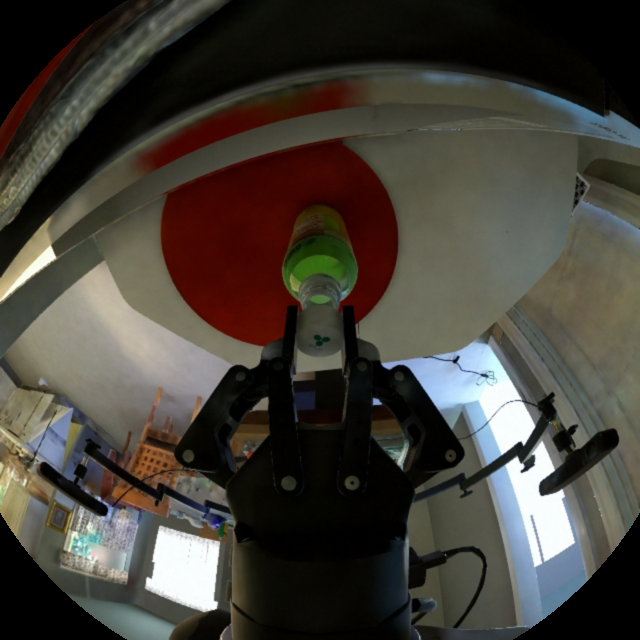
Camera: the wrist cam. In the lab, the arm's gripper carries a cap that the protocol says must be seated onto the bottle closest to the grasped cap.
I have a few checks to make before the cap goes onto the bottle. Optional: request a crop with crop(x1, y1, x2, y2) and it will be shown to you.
crop(270, 280, 370, 380)
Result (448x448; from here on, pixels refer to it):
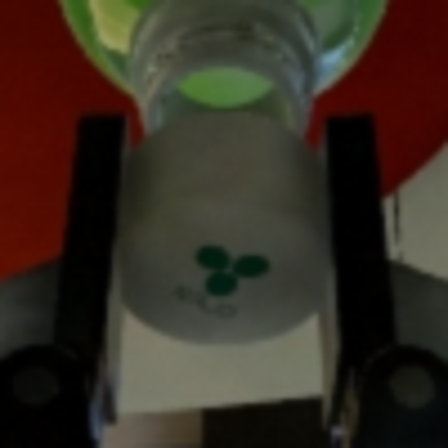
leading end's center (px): (222, 189)
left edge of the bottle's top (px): (143, 127)
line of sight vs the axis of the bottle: 34°
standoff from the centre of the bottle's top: 16.4 mm
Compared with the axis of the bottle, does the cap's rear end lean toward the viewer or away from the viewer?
away
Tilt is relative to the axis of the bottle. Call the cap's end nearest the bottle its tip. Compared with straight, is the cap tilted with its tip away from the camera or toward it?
It's tilted with its tip toward the camera.
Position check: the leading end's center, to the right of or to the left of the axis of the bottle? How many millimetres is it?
0.4 mm left
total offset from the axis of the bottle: 0.5 mm
